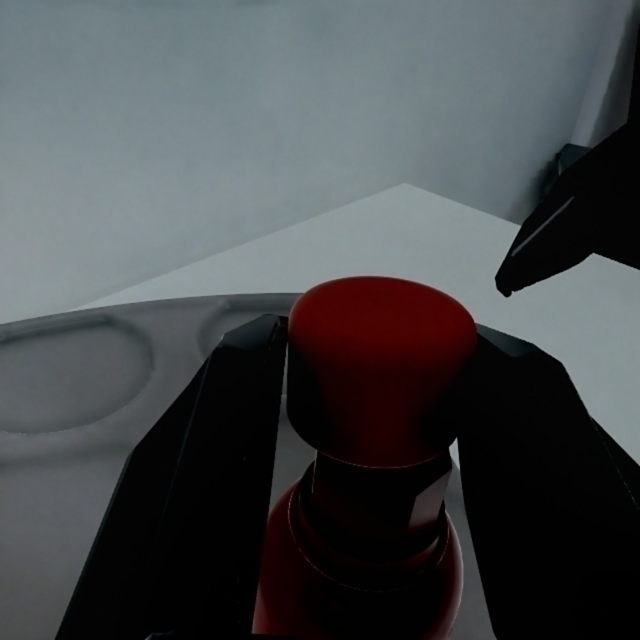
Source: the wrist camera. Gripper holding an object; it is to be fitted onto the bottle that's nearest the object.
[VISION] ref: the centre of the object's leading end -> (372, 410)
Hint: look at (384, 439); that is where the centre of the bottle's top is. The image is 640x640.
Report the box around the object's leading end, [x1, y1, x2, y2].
[286, 365, 459, 469]
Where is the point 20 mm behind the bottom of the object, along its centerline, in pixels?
(383, 309)
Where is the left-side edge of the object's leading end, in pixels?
(289, 397)
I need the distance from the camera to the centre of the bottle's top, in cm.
10.7 cm
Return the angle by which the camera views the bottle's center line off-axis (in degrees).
45°
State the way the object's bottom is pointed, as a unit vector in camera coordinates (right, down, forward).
[-0.05, 0.89, 0.46]
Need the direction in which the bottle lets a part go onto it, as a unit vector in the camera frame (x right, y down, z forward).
[-0.08, 0.82, 0.56]
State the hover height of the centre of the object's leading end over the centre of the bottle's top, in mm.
5 mm
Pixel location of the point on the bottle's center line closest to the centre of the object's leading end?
(388, 421)
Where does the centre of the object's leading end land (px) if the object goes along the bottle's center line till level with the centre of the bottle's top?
(369, 429)
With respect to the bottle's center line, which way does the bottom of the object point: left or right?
right
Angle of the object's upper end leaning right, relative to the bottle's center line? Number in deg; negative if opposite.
-3
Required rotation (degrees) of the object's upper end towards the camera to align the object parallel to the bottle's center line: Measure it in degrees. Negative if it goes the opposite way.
+6
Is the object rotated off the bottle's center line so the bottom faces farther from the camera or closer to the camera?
closer
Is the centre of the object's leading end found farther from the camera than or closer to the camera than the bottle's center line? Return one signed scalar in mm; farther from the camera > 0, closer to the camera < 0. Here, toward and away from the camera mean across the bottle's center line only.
+2
